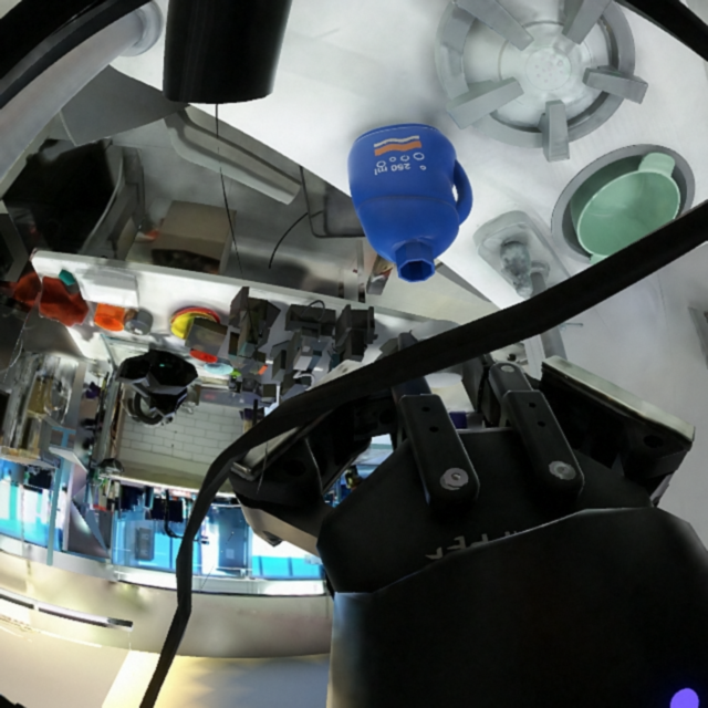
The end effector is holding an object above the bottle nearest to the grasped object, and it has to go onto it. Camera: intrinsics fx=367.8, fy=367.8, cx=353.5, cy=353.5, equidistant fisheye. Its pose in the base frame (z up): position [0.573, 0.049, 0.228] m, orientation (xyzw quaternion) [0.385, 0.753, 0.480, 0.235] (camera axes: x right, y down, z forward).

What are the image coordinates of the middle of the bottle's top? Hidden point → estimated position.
(416, 270)

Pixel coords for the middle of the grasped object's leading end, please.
(437, 332)

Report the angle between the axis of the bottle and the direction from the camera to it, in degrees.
52.4 degrees

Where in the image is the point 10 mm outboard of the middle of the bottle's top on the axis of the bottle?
(418, 287)

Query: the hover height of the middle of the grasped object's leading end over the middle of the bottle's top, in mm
34.3 mm

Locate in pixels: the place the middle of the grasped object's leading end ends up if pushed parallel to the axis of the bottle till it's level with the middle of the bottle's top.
(428, 273)

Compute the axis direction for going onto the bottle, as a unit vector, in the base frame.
[0.00, 0.00, -1.00]

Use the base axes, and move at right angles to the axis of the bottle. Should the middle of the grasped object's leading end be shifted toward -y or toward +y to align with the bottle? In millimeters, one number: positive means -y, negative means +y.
6.2

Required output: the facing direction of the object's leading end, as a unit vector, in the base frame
[-0.03, 0.02, -1.00]

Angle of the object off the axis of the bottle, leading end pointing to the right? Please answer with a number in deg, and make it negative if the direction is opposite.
1.9

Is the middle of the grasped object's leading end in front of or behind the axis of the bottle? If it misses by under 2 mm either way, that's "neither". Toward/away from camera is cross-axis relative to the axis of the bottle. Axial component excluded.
behind

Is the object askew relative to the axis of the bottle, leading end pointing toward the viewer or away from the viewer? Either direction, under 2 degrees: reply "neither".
neither

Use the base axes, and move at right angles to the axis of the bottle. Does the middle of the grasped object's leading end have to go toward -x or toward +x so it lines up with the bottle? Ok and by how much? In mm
+x, 2.6 mm
